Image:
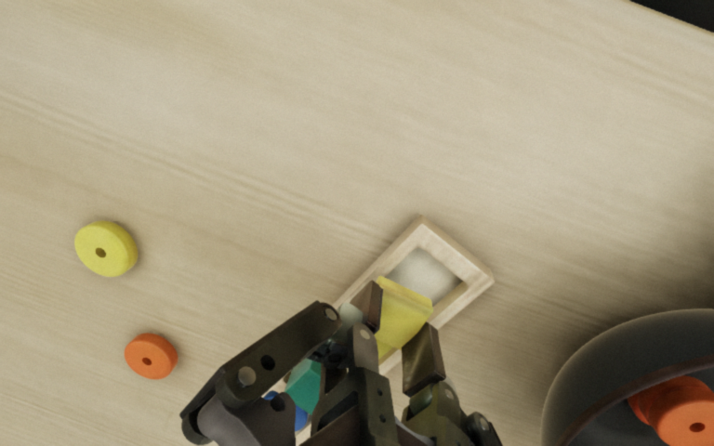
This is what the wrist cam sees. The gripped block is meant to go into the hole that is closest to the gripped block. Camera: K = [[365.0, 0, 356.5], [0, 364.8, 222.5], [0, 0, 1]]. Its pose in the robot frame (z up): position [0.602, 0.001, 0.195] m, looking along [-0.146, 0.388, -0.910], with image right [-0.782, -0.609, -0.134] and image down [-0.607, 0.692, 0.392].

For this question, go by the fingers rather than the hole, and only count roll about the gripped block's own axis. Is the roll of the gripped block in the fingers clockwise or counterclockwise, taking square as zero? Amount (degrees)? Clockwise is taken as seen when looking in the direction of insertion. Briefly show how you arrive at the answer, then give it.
Across its leading end, its midline runs from [366, 295] to [417, 319]
Square in the fingers, that would run from [369, 291] to [413, 324]
So it's rolled about 13° counterclockwise
Answer: 13° counterclockwise

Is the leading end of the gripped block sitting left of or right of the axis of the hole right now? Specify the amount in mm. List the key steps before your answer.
Leading end at [391, 308], hole at [420, 288]
Gap along the axis ≈ 9.8 mm
Pushed straight in, it lands at [392, 298]
Its miss has a component of 27.6 px left
Scale that way ≈ 1.74 px/mm
Offset = 27.6 / 1.74 = 15.9 mm
Answer: 15.9 mm left

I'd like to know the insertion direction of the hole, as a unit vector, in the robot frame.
[0.00, 0.00, -1.00]

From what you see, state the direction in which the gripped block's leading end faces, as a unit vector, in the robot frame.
[0.04, 0.04, -1.00]

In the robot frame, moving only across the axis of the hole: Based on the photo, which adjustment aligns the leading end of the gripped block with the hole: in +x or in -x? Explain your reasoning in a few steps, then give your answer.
Move right ≈ 15.8 mm, along [-0.77, -0.64, 0.00]
Move away from the camera ≈ -7.3 mm, along [-0.64, 0.77, 0.00]
x: 15.8 × -0.77 + -7.3 × -0.64 = -7.5 mm
Answer: -x

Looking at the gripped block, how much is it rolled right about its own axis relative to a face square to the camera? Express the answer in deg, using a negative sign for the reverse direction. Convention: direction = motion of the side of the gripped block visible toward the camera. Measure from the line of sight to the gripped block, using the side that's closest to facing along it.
29

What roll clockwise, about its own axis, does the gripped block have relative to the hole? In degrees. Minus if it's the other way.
-12

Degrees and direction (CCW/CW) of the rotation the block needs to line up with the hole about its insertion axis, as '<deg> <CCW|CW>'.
12 CW

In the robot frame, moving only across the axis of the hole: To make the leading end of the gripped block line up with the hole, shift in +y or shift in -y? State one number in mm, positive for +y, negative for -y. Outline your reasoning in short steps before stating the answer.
Move right ≈ 15.8 mm, along [-0.77, -0.64, 0.00]
Move away from the camera ≈ -7.3 mm, along [-0.64, 0.77, 0.00]
y: 15.8 × -0.64 + -7.3 × 0.77 = -15.7 mm
Answer: -15.7

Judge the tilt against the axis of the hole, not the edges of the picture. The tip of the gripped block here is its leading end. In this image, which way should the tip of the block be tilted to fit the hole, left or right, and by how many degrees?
Right, 3 degrees

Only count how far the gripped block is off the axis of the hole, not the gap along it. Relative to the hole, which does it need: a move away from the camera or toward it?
toward

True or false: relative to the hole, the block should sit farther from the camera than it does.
False
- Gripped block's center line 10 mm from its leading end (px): [392, 319]
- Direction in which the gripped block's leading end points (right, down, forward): [0.08, -0.38, 0.92]
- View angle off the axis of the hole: 33°
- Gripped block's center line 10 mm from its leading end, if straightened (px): [391, 319]
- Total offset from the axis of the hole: 17.4 mm
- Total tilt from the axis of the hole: 3°
